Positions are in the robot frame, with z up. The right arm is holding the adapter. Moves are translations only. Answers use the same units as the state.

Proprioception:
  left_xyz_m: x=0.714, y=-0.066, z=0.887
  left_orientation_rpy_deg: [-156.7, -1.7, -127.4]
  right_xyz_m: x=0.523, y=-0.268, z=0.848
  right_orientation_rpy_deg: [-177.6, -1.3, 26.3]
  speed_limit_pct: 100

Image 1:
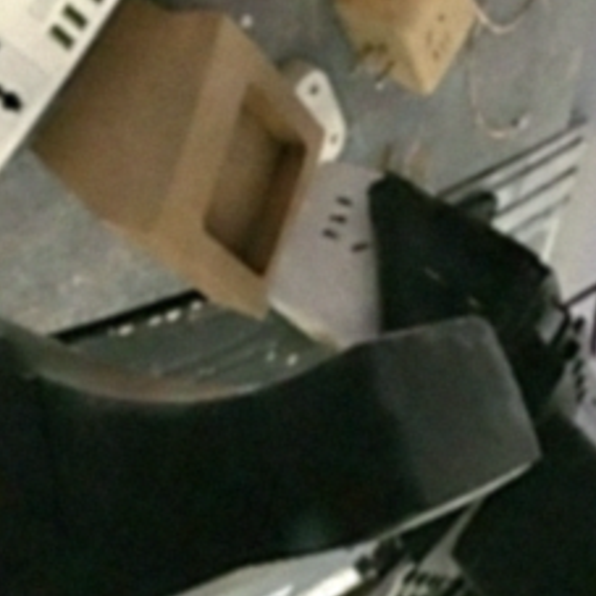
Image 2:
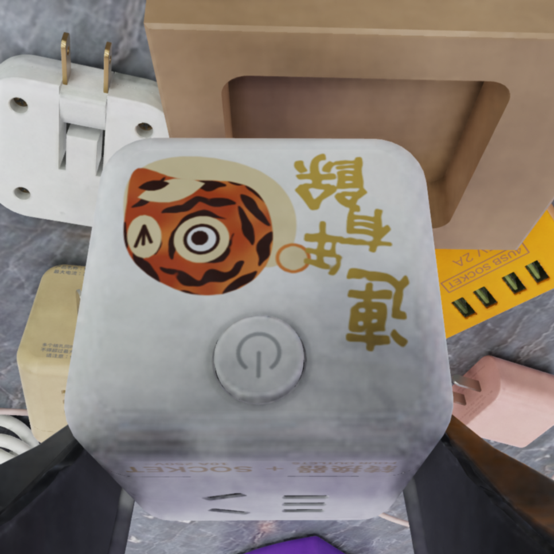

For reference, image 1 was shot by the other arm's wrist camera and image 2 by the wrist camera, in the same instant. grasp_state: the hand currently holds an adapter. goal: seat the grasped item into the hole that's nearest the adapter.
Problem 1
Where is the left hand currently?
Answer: x=0.714, y=-0.066, z=0.887

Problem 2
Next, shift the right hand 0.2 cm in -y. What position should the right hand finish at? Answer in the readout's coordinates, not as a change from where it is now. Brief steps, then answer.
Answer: Now at x=0.523, y=-0.268, z=0.848
Move by x=0.000, y=-0.002, z=0.000
x: 0.523 + 0.000 = 0.523
y: -0.268 - 0.002 = -0.270
z: 0.848 + 0.000 = 0.848
So: x=0.523, y=-0.270, z=0.848
